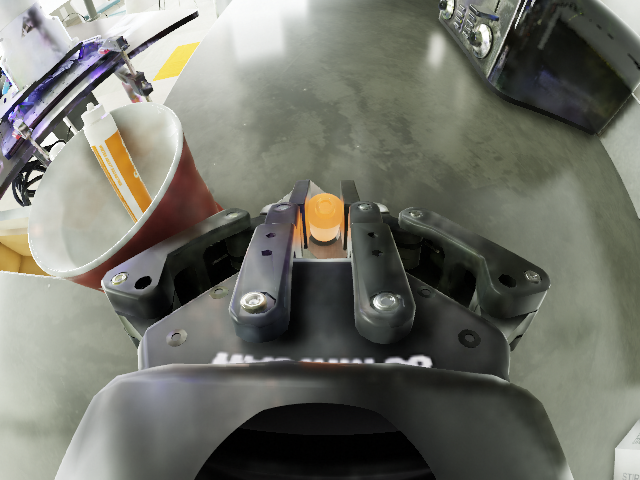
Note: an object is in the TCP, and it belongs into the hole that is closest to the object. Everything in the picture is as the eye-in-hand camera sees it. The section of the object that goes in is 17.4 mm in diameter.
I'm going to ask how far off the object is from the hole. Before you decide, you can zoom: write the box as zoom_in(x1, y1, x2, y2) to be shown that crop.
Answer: zoom_in(270, 170, 370, 270)
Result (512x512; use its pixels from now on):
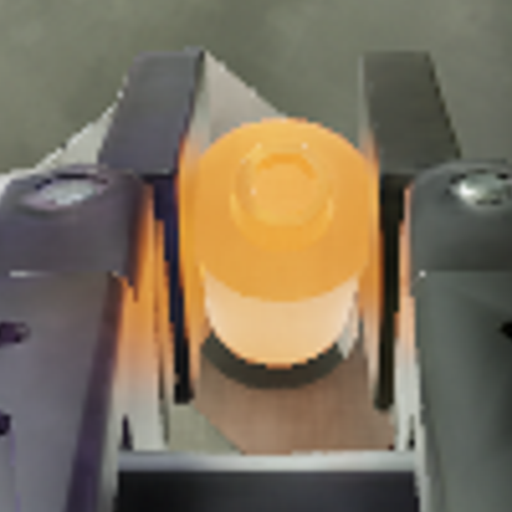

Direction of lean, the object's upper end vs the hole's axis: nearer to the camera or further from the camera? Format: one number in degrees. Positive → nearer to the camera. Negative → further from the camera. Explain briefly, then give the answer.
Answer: If it were straight, the object would be seen about 27° from end-on
It's seen about 21° from end-on
Its upper end leans 27 - 21 = 6° nearer to the camera, so its bottom points further from the camera
So: +6
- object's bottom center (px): (277, 295)
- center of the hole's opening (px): (274, 313)
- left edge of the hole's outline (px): (191, 307)
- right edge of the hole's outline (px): (358, 319)
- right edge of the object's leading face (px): (350, 301)
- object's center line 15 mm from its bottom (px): (280, 240)
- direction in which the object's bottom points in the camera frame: [-0.01, 0.32, 0.95]
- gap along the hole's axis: 4.8 mm
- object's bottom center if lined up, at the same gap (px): (276, 293)
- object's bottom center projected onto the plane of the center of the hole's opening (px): (276, 315)
